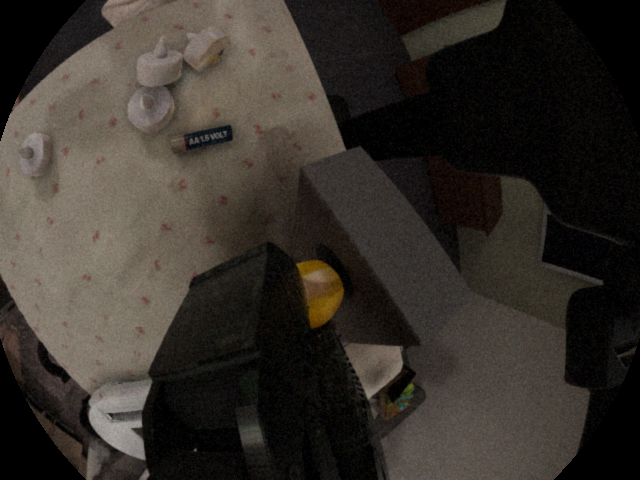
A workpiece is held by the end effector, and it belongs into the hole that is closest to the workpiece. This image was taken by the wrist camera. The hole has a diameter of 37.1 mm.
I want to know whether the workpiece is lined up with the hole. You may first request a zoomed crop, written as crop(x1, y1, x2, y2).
crop(280, 200, 390, 310)
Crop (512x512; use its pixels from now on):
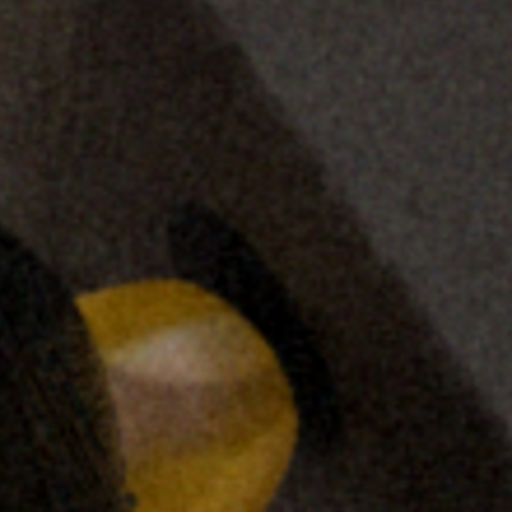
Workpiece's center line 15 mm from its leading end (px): [146, 427]
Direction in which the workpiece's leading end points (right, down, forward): [0.78, -0.53, 0.33]
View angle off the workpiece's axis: 73 deg
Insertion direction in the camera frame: [0.83, -0.44, 0.33]
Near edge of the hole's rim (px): [296, 307]
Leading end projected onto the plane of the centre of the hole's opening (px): [279, 332]
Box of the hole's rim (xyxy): [168, 201, 342, 464]
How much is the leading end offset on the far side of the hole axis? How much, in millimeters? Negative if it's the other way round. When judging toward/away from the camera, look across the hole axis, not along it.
-10.0
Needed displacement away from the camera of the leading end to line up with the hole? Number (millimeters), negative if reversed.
10.0
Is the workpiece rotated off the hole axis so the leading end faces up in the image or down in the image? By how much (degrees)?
Up, 6 deg
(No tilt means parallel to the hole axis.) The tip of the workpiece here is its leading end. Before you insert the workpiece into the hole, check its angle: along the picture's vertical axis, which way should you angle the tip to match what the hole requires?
Down
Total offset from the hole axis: 10.1 mm
